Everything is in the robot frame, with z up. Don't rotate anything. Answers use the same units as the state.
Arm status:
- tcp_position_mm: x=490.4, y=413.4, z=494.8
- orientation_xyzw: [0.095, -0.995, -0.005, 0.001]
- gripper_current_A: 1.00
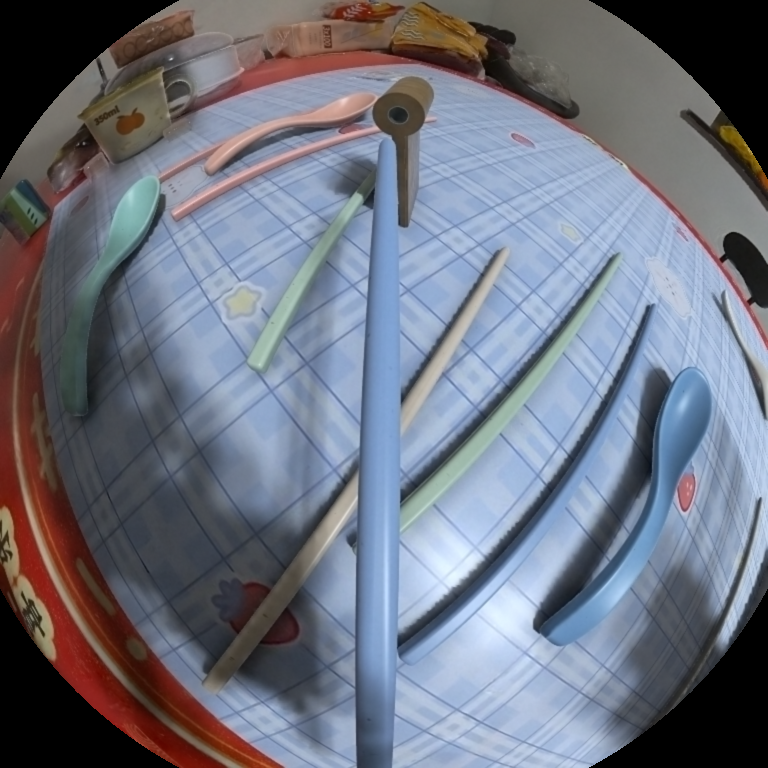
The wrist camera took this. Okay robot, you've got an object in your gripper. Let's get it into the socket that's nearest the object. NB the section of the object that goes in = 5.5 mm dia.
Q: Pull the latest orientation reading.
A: [0.095, -0.995, -0.005, 0.001]
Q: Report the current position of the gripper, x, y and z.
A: x=490.4, y=413.4, z=494.8
